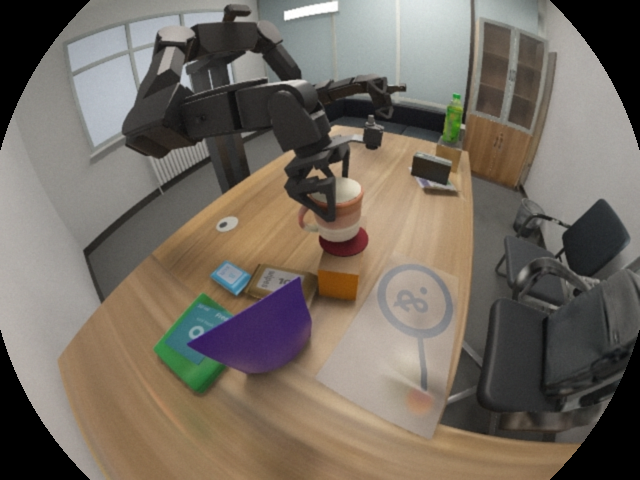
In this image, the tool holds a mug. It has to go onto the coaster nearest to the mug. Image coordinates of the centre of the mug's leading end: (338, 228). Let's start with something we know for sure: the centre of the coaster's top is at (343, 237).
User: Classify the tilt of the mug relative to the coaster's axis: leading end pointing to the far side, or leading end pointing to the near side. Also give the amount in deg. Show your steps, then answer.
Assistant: If it were straight, the mug would be seen about 49° from end-on
It's seen about 50° from end-on
Its tail end leans 50 - 49 = 1° to the far side, so its leading end points to the near side
=> near side, 1 degree
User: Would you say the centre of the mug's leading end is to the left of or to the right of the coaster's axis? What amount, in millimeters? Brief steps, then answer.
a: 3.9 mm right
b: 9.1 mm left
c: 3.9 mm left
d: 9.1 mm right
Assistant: Leading end at (338, 228), coaster at (343, 237)
Gap along the axis ≈ 13.5 mm
Pushed straight on, it lands at (338, 233)
Its miss has a component of 4.9 px left
Scale that way ≈ 0.54 px/mm
Offset = 4.9 / 0.54 = 9.1 mm
=> b
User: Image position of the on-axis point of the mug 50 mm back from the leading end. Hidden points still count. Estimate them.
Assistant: (336, 205)
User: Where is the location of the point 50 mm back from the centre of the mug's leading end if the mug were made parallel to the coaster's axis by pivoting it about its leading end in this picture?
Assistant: (338, 205)
